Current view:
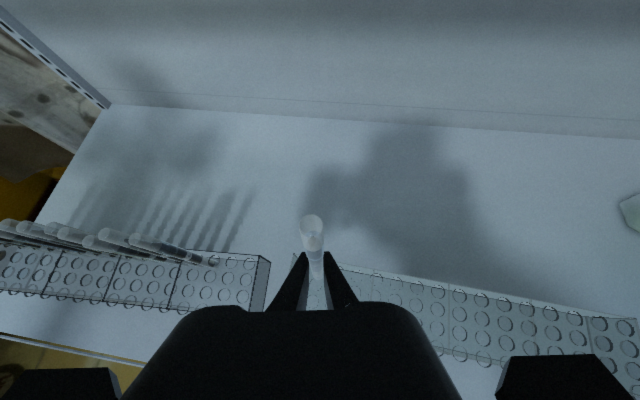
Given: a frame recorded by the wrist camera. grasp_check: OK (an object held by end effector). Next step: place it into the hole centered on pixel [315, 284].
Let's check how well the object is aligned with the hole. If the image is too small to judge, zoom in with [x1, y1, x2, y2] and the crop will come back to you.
[260, 240, 360, 340]
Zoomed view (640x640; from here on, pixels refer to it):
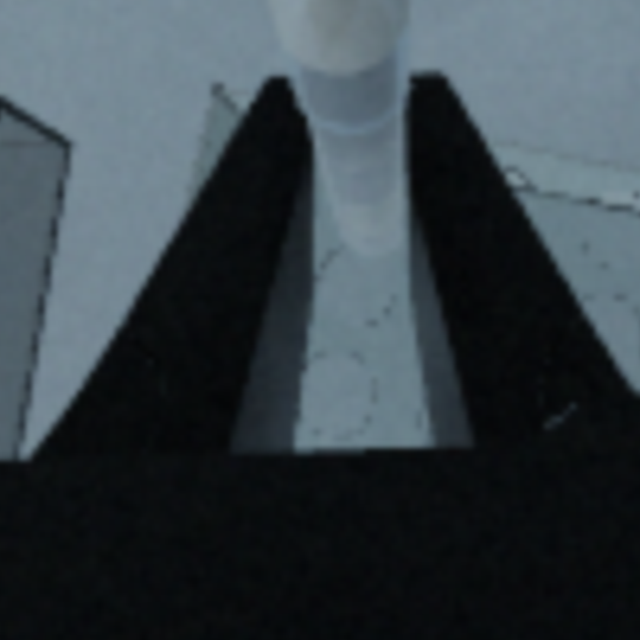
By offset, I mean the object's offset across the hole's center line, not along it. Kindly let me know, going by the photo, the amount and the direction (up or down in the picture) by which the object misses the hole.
Up, 6 mm
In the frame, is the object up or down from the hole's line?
It's up from the line in the frame.
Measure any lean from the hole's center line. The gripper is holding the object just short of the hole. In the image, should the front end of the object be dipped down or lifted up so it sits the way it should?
up
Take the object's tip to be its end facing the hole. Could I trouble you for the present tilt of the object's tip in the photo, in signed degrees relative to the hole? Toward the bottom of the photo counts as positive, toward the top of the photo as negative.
+2°
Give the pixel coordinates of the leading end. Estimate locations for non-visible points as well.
[373, 220]
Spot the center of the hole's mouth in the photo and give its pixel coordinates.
[356, 285]
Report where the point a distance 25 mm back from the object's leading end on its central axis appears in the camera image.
[368, 190]
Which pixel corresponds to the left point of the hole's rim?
[317, 285]
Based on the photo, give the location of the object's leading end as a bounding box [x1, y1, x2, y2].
[338, 184, 407, 256]
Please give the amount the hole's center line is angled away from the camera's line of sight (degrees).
7
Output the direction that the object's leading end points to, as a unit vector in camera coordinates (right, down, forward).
[0.02, 0.42, 0.91]
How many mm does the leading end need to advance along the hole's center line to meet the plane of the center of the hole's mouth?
Unclear from nearly end-on: probably 20 to 46 mm. A look from the side would help.
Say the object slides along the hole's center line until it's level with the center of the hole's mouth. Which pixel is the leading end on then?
[390, 241]
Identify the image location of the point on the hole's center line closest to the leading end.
[334, 269]
